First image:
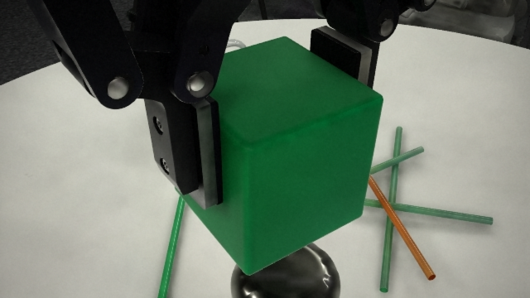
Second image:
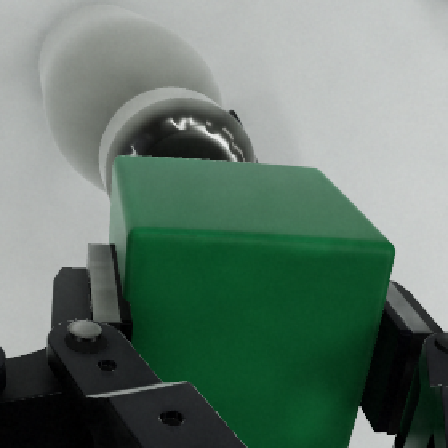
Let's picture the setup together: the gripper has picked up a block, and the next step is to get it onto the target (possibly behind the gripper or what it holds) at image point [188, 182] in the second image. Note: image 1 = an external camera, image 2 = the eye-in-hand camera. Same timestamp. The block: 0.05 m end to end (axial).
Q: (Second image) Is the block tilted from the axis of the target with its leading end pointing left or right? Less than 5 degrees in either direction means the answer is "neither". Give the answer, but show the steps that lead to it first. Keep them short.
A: Leading end at [208, 258]
50 mm back along its center line: [251, 363]
If it were straight, that would be at [266, 357]
The difference has a component of 14.4 px left
At about 5.12 px/mm, that's 14.4 / 5.12 = 2.8 mm
Its back end leans asin(2.8 / 50) = 3° that way, so its leading end points right
Answer: neither

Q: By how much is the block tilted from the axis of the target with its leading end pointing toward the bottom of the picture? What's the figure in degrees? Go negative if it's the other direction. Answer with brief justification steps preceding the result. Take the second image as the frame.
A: Leading end at [208, 258]
50 mm back along its center line: [251, 363]
If it were straight, that would be at [266, 357]
The difference has a component of 6.3 px toward the bottom of the picture
At about 4.78 px/mm, that's 6.3 / 4.78 = 1.3 mm
Its back end leans asin(1.3 / 50) = 1° that way, so its leading end points toward the top of the picture
Answer: -1

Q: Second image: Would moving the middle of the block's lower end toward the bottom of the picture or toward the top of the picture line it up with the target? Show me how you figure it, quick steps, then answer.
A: Leading end at [208, 258], target at [188, 182]
Gap along the axis ≈ 26.3 mm
Pushed straight on, it lands at [187, 223]
Its miss has a component of 40.8 px toward the bottom of the picture
Scale that way ≈ 3.54 px/mm
Offset = 40.8 / 3.54 = 11.5 mm
Answer: up
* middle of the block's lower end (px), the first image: [266, 203]
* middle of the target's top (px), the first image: [285, 268]
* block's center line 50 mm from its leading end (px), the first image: [270, 82]
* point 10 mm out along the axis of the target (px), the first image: [286, 252]
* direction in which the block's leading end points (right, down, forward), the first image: [-0.02, 0.80, 0.60]
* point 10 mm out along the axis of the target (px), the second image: [196, 192]
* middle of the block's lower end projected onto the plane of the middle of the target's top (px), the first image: [266, 249]
